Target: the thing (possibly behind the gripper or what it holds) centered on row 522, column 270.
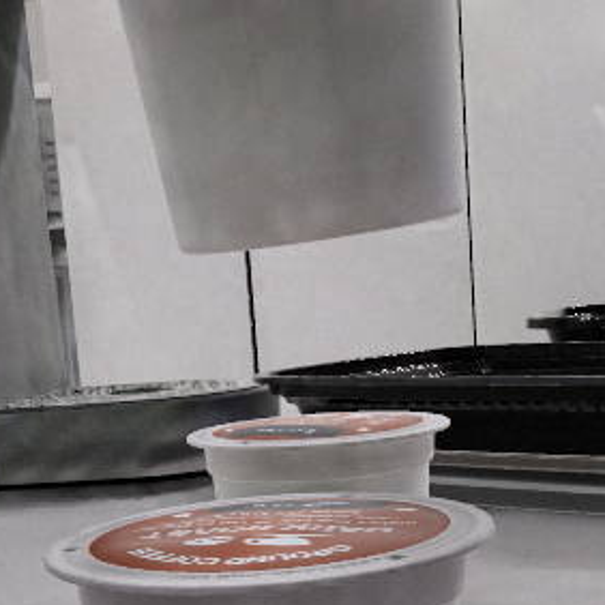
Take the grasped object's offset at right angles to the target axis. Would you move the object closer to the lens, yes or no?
Yes
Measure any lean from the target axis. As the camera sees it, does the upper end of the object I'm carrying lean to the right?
No
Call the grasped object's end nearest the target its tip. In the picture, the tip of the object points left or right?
right
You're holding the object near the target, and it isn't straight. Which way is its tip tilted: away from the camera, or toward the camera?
away
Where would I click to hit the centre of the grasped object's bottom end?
(322, 233)
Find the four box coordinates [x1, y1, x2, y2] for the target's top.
[74, 489, 461, 567]
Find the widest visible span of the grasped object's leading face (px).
290 px
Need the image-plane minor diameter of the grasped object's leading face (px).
14 px
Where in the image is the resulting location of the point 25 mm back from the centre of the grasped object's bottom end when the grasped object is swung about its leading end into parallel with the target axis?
(308, 28)
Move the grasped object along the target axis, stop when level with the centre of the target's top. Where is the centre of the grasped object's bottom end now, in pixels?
(339, 483)
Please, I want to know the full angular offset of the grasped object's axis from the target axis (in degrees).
7 degrees
